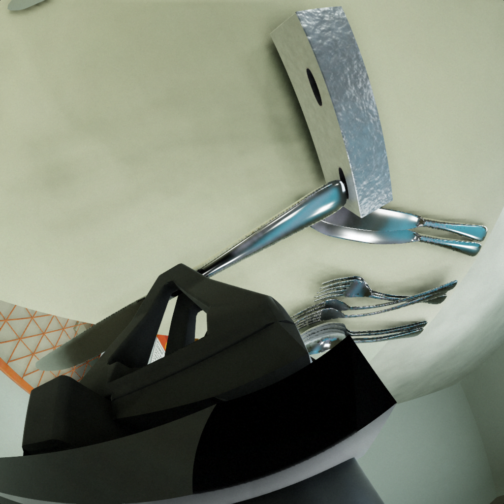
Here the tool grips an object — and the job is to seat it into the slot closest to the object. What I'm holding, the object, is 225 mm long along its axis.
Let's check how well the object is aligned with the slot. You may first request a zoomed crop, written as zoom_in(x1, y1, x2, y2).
zoom_in(260, 120, 390, 250)
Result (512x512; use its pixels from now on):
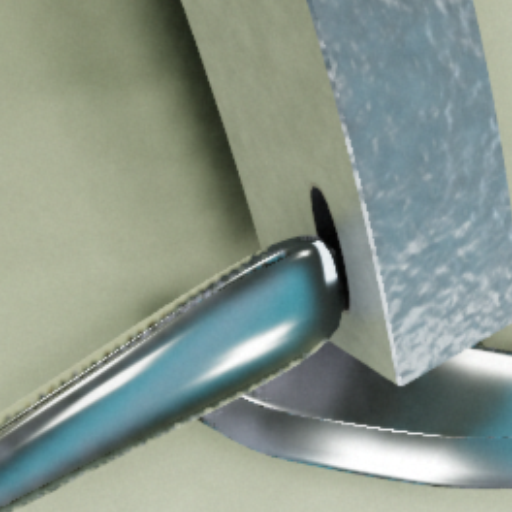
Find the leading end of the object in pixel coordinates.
(337,276)
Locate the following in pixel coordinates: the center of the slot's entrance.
(330,250)
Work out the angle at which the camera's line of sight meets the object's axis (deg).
59 degrees
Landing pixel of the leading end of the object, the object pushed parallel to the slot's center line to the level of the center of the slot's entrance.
(338,276)
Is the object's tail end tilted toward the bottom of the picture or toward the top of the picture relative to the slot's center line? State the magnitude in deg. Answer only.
down, 2 degrees
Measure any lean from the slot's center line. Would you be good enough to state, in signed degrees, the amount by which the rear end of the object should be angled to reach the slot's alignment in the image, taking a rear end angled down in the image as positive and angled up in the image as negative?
-2°
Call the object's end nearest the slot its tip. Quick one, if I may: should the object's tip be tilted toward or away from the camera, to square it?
Toward
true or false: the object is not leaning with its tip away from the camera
false
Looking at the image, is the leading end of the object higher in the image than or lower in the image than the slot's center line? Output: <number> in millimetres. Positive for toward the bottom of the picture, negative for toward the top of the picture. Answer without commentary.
3.7
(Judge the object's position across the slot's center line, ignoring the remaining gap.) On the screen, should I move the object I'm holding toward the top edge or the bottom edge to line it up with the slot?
top
